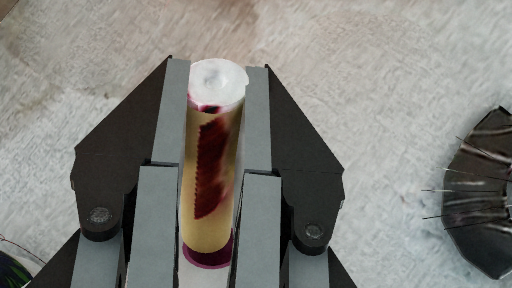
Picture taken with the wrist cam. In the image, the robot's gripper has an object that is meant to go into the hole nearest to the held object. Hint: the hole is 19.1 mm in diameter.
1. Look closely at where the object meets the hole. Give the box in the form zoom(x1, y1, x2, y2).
zoom(80, 38, 330, 288)
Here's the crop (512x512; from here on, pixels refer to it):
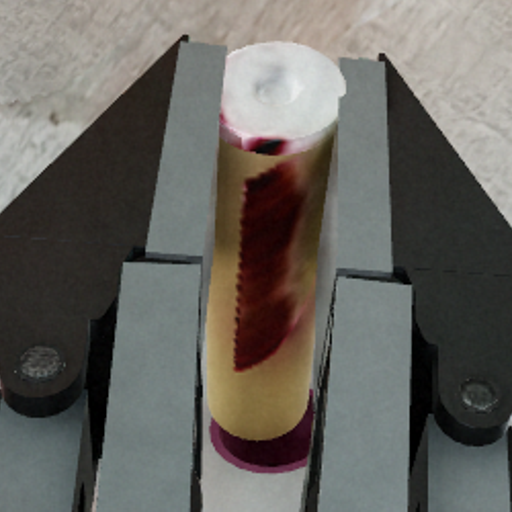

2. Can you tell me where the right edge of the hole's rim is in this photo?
(330, 422)

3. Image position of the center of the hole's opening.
(274, 425)

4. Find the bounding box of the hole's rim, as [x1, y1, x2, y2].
[218, 388, 330, 466]

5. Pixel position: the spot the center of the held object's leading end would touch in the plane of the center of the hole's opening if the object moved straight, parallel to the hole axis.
(259, 419)

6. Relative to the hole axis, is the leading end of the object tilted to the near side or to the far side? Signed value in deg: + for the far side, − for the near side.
16

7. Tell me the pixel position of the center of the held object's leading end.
(258, 396)

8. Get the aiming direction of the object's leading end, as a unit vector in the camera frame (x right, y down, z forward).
[-0.10, 0.66, 0.75]

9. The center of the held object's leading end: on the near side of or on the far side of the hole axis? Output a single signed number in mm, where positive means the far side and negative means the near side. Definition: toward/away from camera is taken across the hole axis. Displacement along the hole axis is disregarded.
1.8

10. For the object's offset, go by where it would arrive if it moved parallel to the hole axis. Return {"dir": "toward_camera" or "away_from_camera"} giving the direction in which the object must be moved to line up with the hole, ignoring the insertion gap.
{"dir": "toward_camera"}

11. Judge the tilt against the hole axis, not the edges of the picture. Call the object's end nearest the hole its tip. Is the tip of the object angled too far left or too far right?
Too far left

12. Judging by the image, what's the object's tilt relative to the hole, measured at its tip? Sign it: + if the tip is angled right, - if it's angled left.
-4°

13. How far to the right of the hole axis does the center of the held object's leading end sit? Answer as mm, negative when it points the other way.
-2.5

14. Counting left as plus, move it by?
-2.5 mm

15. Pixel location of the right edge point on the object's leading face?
(308, 395)

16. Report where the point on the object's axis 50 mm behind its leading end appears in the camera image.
(269, 200)
